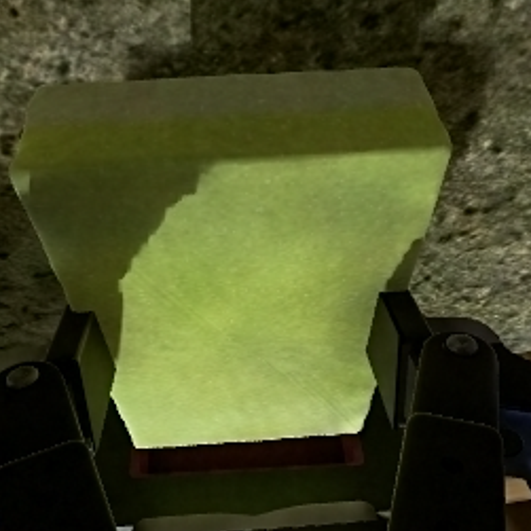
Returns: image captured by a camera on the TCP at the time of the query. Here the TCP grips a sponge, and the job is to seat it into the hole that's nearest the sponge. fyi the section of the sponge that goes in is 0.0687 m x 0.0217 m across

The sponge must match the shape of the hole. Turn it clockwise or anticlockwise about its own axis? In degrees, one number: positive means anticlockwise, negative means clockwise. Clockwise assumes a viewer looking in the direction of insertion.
-1
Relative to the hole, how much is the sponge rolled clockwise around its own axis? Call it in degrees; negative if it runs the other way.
-1
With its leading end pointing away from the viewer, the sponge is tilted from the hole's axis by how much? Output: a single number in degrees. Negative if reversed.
8
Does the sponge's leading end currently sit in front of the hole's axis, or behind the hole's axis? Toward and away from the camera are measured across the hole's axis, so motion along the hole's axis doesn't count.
in front
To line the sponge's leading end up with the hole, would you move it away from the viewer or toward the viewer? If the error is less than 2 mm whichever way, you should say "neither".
away
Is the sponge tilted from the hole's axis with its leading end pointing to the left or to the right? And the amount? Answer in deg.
right, 1°
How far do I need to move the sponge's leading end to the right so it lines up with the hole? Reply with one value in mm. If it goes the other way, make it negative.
-1
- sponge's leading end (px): (247, 408)
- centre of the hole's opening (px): (246, 434)
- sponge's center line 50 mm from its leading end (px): (242, 324)
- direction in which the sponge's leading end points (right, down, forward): [0.01, 0.66, 0.75]
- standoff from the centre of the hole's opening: 22 mm
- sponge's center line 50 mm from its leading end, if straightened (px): (244, 301)
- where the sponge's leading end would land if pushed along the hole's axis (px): (247, 444)
